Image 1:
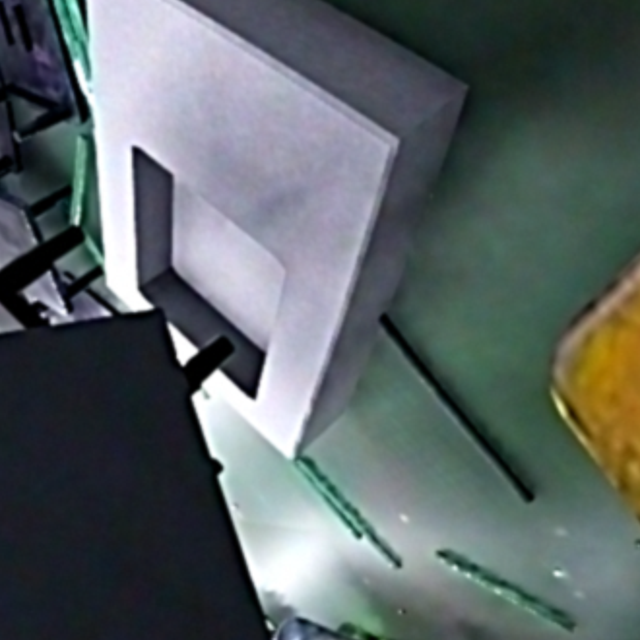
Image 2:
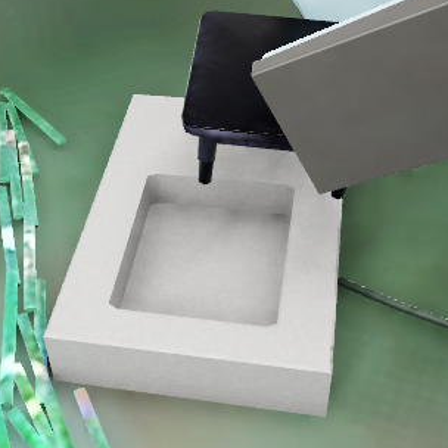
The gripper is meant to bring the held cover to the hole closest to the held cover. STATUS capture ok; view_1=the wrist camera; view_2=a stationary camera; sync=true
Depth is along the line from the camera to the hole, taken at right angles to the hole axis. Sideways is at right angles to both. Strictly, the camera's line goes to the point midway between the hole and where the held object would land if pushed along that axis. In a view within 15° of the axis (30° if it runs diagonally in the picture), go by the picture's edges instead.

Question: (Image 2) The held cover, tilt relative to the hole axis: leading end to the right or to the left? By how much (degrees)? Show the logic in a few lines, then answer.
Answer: Leading end at [274, 134]
10 mm back along its center line: [279, 99]
If it were straight, that would be at [276, 98]
The difference has a component of 3.5 px to the right
At about 4.57 px/mm, that's 3.5 / 4.57 = 0.8 mm
Its tail end leans asin(0.8 / 10) = 5° that way, so its leading end points to the left
=> 5° left
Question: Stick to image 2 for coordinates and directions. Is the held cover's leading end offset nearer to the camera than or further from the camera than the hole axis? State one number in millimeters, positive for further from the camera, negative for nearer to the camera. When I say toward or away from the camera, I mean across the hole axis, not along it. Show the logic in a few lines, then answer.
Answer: Image 2: leading end at [274, 134], hole at [206, 242]
Image 1: leading end at [153, 357], hole at [197, 282]
Let g be the gap along the axis, d the offset away from image 2's camera, and s the offset to the right in image 2
s ≈ 15.6 mm
In image 2 it looks 24.4 mm out along the axis: 0.69 g + 0.72 d - 0.04 s = 24.4
In image 1 it looks 12.4 mm out along the axis: 0.9 g - 0.35 d - 0.24 s = 12.4
Solving: g = 22.9 mm, d = 12.8 mm
=> 12.8
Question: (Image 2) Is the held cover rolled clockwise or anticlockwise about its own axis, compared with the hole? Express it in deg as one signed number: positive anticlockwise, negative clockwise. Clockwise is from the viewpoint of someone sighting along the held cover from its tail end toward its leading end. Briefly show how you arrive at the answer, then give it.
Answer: Across its leading end, its midline runs from [206, 127] to [344, 141]
Matched to the hole, that would run from [206, 125] to [344, 143]
So it's rolled about 3° anticlockwise
=> 3
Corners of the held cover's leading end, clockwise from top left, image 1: [71, 218], [234, 343], [224, 473], [97, 365]
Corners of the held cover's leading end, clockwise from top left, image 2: [214, 77], [342, 90], [345, 200], [196, 184]
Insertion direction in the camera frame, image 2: [0.06, 0.72, 0.69]
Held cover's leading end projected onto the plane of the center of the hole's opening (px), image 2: [271, 206]
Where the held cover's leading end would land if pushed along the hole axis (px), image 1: [257, 280]
